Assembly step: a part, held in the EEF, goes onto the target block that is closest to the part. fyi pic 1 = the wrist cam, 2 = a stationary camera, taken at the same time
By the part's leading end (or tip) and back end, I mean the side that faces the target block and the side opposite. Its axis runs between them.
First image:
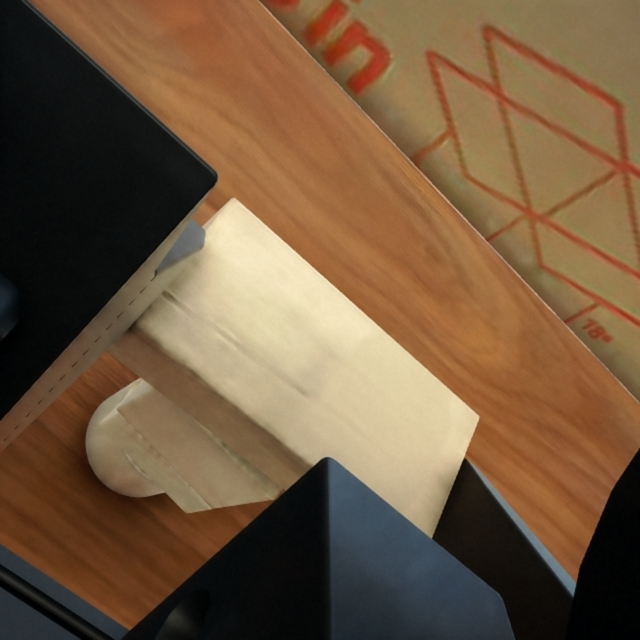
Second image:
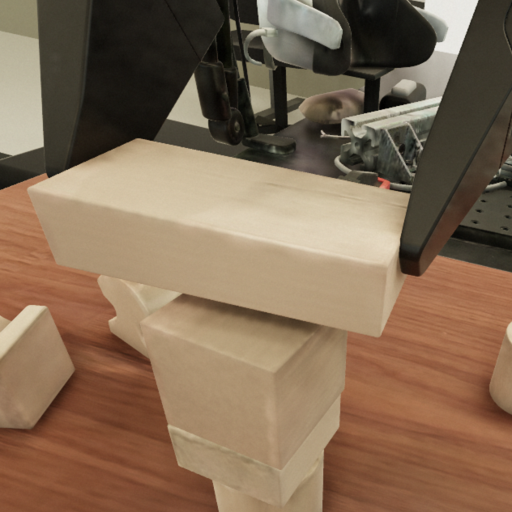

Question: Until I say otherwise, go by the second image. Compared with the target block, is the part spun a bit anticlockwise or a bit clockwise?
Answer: anticlockwise
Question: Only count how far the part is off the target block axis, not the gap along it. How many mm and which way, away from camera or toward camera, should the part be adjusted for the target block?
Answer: 3.0 mm toward the camera.
